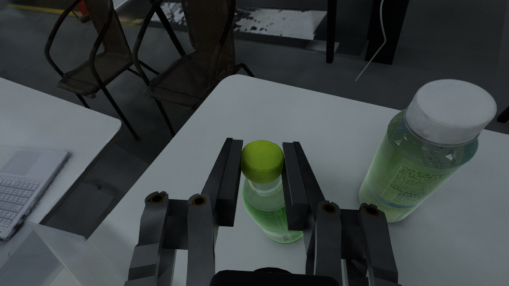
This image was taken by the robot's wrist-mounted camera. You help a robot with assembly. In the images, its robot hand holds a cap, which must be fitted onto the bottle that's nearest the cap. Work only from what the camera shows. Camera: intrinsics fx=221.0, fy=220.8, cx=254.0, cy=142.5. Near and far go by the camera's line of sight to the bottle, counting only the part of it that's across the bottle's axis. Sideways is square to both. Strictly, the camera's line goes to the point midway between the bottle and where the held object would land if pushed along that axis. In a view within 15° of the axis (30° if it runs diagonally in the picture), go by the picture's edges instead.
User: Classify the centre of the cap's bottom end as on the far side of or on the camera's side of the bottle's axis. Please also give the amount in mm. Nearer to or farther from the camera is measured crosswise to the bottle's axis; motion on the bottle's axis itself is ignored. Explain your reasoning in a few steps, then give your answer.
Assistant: Bottom at [261, 166], bottle at [262, 169]
Gap along the axis ≈ 14.3 mm
Pushed straight on, it lands at [265, 174]
Its miss has a component of 5.7 px towards the camera
Scale that way ≈ 1.13 px/mm
Offset = 5.7 / 1.13 = 5.0 mm
Answer: camera's side, 5.0 mm

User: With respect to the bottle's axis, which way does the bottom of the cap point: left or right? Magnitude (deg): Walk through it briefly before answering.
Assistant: Bottom at [261, 166]
10 mm back along its center line: [262, 156]
If it were straight, that would be at [258, 159]
The difference has a component of 4.4 px right
At about 1.45 px/mm, that's 4.4 / 1.45 = 3.0 mm
Its top leans asin(3.0 / 10) = 17° that way, so its bottom points left
Answer: left, 17 degrees

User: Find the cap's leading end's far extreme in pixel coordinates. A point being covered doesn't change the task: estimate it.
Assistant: [254, 151]

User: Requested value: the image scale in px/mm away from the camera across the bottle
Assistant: 1.1

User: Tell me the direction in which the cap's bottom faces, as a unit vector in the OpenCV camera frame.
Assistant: [-0.03, 0.71, 0.70]

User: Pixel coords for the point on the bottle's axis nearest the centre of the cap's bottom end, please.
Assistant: [258, 160]
